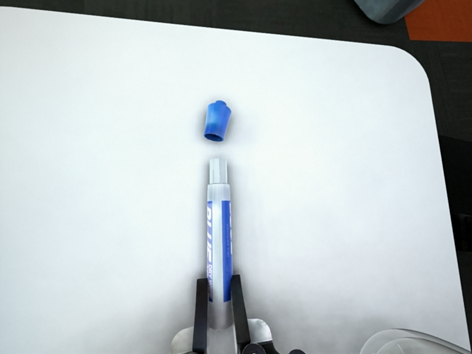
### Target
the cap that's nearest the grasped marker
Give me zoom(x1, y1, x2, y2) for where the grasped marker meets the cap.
zoom(170, 110, 270, 210)
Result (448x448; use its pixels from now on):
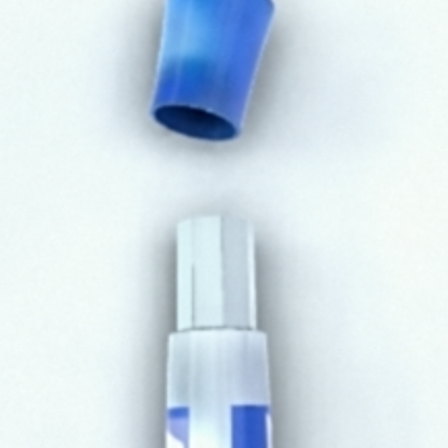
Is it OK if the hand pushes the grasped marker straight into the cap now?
No. Swing the grasped marker's rear end 12.0 degrees left, pivoting on its leading end. Shift the grasped marker 6.9 mm left and 1.7 mm toward the camera. Then slide it straight in.
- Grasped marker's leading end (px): (215, 225)
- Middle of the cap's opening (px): (195, 123)
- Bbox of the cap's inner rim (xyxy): [154, 104, 236, 140]
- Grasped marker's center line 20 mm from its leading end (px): (217, 342)
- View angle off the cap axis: 69.7 degrees
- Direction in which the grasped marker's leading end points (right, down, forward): [-0.03, -0.99, 0.16]
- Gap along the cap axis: 16.3 mm
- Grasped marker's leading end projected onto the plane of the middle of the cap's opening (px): (234, 135)
